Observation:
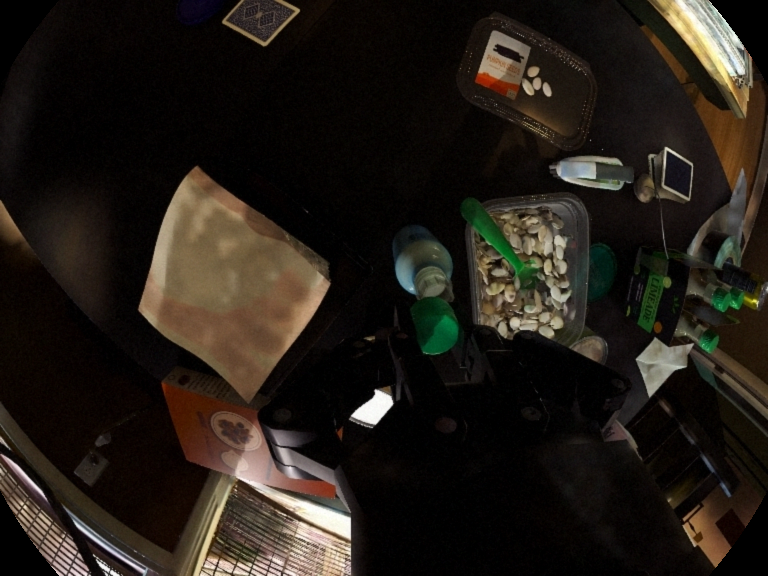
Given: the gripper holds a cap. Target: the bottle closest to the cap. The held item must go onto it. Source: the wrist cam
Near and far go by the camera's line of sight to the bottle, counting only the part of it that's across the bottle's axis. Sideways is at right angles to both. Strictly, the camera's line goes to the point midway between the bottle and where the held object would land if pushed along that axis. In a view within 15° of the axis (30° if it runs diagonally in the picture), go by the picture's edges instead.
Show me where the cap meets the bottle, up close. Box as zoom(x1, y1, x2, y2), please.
zoom(370, 250, 480, 360)
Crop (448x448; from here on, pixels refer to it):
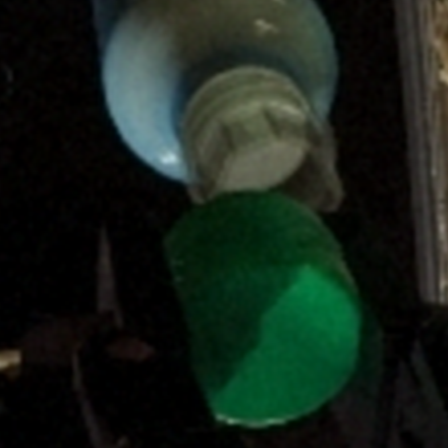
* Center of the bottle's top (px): (277, 197)
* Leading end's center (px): (244, 272)
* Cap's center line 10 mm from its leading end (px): (257, 311)
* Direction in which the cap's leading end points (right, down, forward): [-0.04, -0.41, 0.91]
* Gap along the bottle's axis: 21 mm
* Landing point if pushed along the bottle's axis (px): (224, 211)
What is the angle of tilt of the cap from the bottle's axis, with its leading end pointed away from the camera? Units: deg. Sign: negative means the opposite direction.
-5
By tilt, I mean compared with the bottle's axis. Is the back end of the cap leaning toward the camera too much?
No
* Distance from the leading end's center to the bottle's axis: 8 mm
